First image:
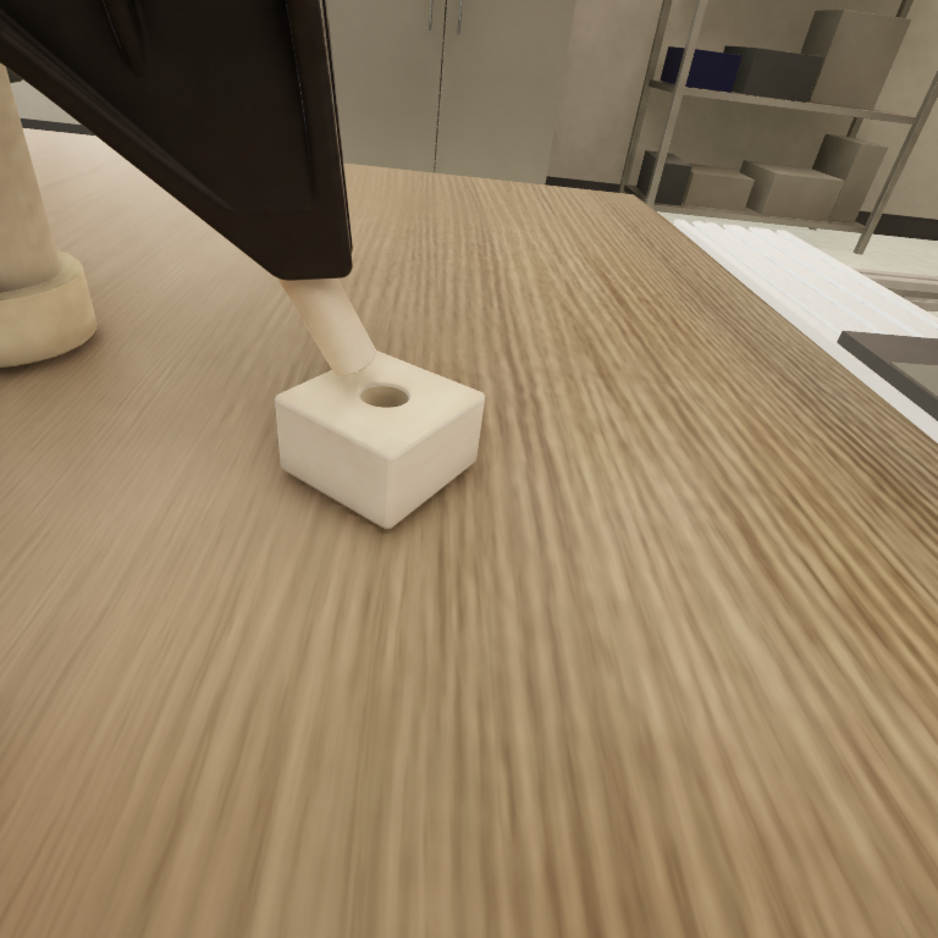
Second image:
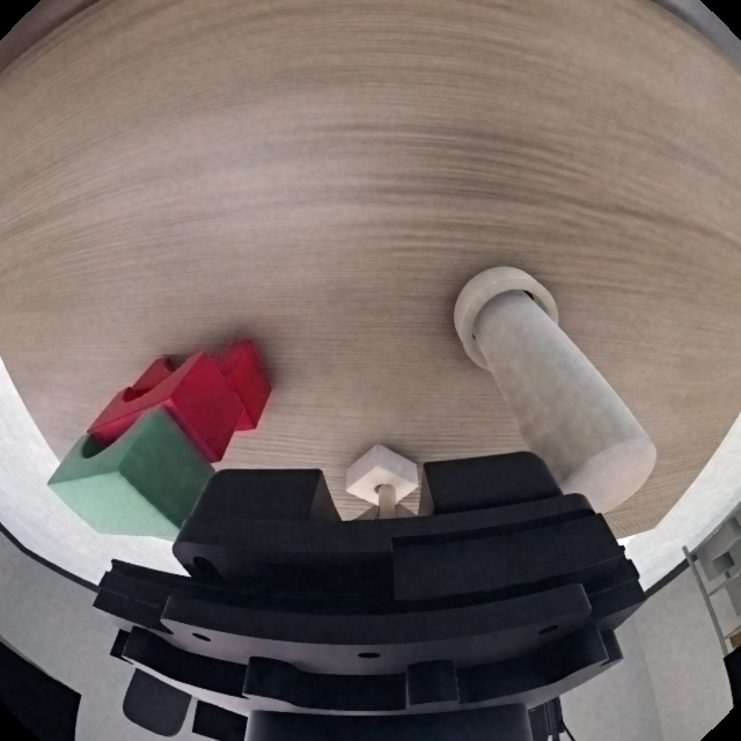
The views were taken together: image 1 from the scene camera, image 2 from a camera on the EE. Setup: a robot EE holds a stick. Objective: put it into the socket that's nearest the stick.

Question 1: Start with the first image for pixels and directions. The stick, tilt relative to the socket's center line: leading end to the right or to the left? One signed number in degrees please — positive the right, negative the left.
27.9
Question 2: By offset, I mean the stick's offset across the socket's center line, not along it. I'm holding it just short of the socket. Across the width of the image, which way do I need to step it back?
To the right.
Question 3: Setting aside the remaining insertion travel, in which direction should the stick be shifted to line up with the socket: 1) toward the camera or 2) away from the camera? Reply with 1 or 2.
1
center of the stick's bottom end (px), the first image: (356, 363)
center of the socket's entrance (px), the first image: (384, 393)
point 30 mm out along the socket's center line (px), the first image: (390, 232)
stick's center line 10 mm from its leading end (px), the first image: (329, 317)
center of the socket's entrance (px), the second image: (382, 490)
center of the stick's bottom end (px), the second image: (387, 491)
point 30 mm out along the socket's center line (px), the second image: (383, 537)
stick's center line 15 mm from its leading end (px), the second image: (387, 504)
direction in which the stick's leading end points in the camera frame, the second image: [0.04, -0.09, 0.99]
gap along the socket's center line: 0.5 cm
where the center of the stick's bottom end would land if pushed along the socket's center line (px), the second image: (387, 483)
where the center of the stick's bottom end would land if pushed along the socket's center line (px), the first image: (356, 386)
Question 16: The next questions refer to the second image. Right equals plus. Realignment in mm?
-2 mm
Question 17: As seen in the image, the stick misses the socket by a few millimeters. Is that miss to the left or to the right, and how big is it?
To the right, 2 mm
